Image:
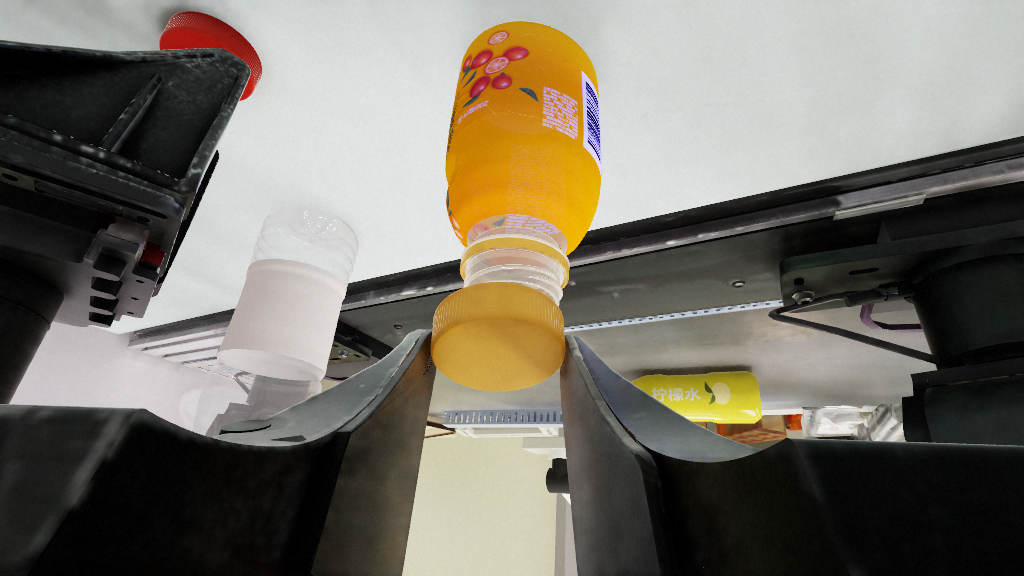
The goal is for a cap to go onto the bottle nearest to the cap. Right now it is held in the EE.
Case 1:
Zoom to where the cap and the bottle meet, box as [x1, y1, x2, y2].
[390, 130, 670, 410]
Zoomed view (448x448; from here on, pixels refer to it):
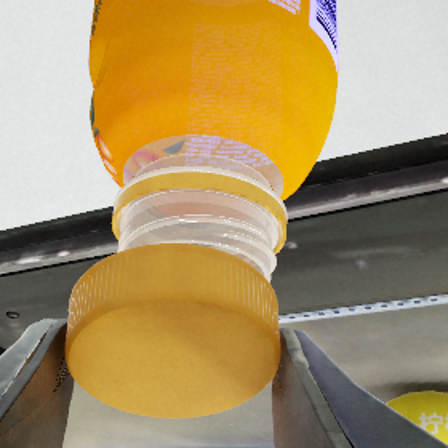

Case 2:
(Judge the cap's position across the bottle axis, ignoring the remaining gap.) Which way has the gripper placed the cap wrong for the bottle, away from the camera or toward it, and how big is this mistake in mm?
Toward the camera, 17 mm.

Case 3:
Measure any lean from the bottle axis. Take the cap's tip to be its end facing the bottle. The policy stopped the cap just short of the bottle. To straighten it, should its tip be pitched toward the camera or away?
Its tip should be pitched toward the camera.

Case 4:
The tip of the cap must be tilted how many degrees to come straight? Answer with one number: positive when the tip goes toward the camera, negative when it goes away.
+15°

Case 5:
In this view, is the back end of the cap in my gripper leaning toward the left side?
No

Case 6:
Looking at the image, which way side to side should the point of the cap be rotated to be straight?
Right

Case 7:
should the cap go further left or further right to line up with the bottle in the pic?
further right

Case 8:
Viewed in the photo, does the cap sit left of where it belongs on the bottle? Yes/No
Yes
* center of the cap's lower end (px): (173, 313)
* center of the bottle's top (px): (195, 276)
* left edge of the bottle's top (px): (119, 270)
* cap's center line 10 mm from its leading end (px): (173, 357)
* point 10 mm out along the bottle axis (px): (191, 318)
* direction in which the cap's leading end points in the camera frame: [-0.01, -0.74, 0.68]
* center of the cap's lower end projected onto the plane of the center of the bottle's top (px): (181, 238)
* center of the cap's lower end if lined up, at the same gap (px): (189, 346)
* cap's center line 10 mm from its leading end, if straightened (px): (169, 363)
